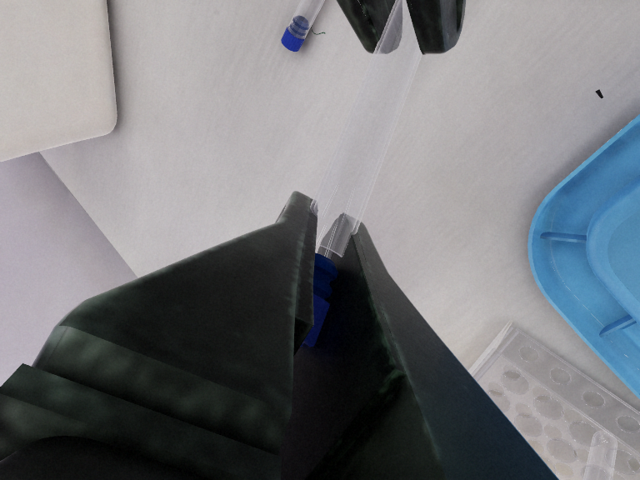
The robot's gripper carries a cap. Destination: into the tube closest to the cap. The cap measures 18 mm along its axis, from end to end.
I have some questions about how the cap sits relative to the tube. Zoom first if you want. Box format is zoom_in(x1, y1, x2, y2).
zoom_in(270, 210, 370, 310)
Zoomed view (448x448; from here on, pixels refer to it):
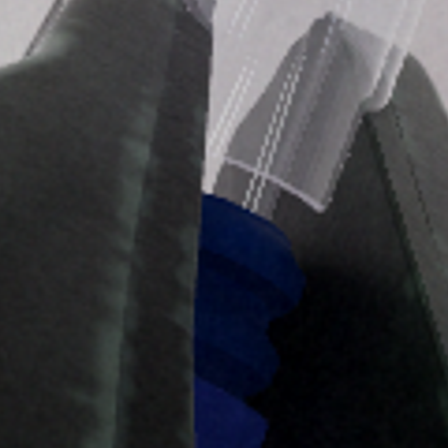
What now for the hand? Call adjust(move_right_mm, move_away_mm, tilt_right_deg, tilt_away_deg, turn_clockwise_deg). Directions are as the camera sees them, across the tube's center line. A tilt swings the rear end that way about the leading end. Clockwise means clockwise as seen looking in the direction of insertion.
adjust(-0.3, 1.7, 0, 6, 0)
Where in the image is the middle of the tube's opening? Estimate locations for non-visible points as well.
[226, 188]
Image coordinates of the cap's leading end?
[218, 223]
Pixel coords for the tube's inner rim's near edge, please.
[235, 164]
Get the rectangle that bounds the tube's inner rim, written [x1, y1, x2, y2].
[129, 142, 325, 231]
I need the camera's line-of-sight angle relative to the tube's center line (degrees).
76.2
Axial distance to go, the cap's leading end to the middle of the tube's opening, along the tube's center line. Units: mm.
2.2 mm
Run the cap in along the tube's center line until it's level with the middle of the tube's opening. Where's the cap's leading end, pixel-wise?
[234, 182]
